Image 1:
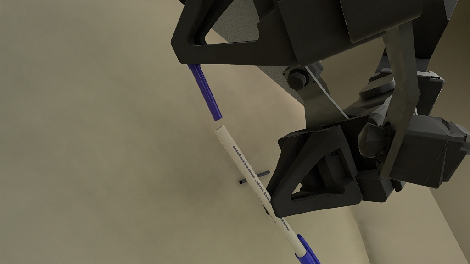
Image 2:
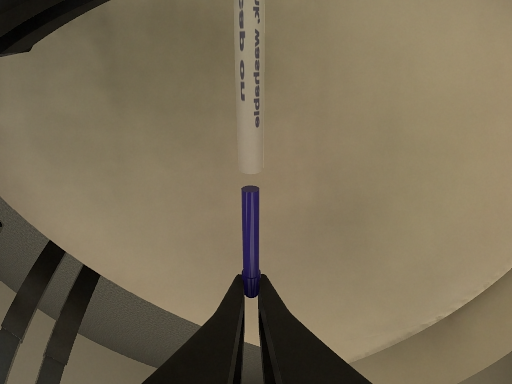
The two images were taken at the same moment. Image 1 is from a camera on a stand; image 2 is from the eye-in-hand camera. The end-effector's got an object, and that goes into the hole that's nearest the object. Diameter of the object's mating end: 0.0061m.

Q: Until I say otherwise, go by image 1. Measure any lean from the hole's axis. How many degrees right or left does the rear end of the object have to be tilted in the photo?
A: 8.6° left.
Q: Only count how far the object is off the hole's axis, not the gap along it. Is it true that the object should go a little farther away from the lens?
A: Yes
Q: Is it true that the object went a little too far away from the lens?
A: No
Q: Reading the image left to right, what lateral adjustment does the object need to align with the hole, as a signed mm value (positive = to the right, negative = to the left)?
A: -3 mm
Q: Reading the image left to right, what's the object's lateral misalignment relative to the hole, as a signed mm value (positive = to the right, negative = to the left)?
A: +3 mm
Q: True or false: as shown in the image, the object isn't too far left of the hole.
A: True
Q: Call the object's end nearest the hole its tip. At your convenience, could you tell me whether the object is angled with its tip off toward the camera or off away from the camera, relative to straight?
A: Away
